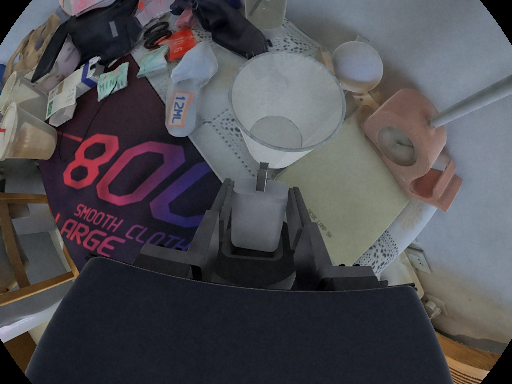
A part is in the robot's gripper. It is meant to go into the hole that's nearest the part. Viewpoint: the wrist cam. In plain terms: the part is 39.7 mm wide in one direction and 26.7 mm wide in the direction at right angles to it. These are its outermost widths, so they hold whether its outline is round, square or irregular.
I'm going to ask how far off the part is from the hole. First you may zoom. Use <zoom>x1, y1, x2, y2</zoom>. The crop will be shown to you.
<zoom>190, 160, 320, 290</zoom>
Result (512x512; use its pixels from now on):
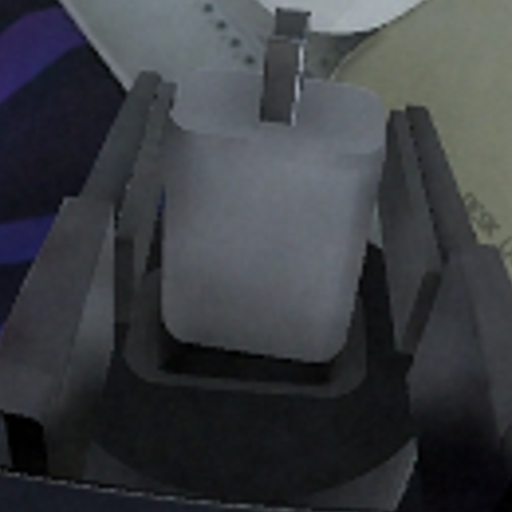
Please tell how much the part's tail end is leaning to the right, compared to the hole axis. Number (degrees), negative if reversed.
1
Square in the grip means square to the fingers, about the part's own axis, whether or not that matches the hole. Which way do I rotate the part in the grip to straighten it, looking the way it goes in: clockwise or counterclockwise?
counterclockwise
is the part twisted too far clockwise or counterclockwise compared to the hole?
clockwise
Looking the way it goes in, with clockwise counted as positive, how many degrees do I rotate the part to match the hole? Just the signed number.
-5
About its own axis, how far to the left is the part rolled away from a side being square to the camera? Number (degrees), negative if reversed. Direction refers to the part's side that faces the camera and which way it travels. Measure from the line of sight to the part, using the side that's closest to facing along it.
3
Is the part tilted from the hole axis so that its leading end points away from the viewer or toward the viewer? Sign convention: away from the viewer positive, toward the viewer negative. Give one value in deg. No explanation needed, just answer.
-1
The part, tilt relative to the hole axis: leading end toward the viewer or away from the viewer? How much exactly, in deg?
toward, 1 degree
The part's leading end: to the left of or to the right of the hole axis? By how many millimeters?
right, 2 mm
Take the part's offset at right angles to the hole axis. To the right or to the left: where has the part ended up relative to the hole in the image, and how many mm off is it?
To the right, 2 mm
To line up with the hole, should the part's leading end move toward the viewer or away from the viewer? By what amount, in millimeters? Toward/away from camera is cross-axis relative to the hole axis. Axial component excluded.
toward, 2 mm
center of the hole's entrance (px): (248, 326)
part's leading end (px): (257, 314)
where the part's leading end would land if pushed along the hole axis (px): (256, 321)
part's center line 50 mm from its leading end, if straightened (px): (273, 124)
